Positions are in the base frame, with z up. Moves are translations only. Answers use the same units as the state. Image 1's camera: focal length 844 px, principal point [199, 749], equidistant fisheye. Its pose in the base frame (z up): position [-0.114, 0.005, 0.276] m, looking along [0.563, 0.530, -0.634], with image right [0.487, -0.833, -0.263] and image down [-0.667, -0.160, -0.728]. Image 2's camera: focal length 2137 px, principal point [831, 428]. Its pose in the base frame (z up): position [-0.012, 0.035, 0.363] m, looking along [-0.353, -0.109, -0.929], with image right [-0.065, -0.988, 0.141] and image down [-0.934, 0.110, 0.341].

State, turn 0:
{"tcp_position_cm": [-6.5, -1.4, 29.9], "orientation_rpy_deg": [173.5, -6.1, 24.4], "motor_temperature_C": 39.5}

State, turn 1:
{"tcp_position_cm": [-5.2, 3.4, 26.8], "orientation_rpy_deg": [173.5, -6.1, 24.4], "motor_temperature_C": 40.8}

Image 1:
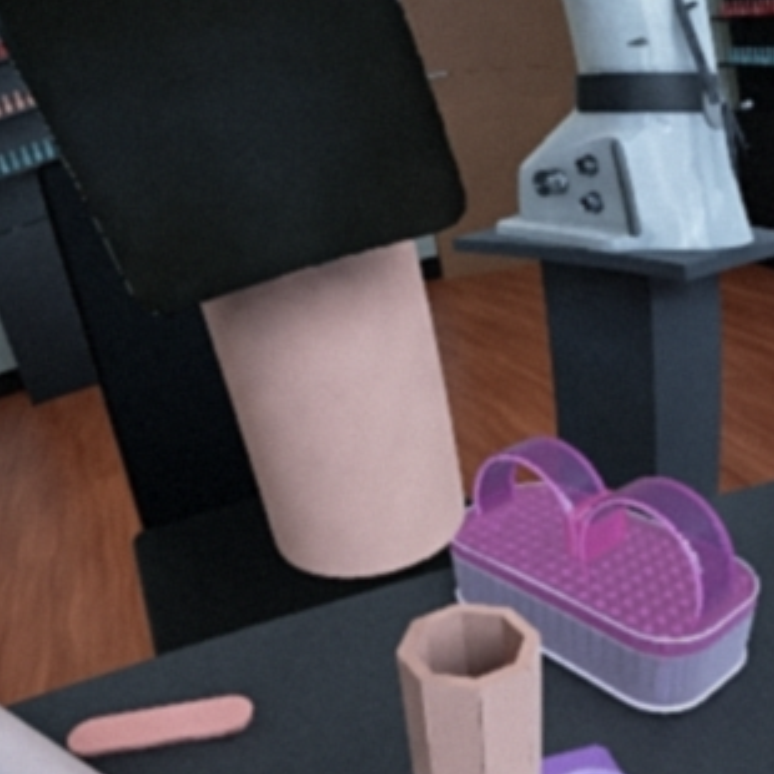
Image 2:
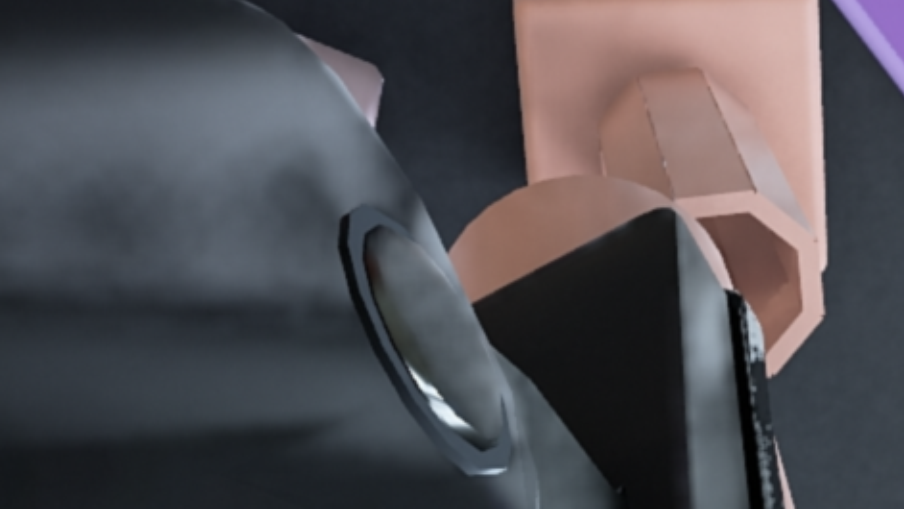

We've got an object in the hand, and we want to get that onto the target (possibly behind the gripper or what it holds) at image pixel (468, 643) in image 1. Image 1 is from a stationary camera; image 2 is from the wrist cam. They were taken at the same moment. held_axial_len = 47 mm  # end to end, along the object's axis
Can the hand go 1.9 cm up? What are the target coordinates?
[-5.2, 3.4, 28.7]

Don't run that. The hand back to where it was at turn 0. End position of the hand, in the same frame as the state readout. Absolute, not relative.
[-6.5, -1.4, 29.9]

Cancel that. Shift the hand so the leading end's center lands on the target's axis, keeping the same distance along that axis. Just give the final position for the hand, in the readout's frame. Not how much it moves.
[-5.5, 2.5, 26.8]
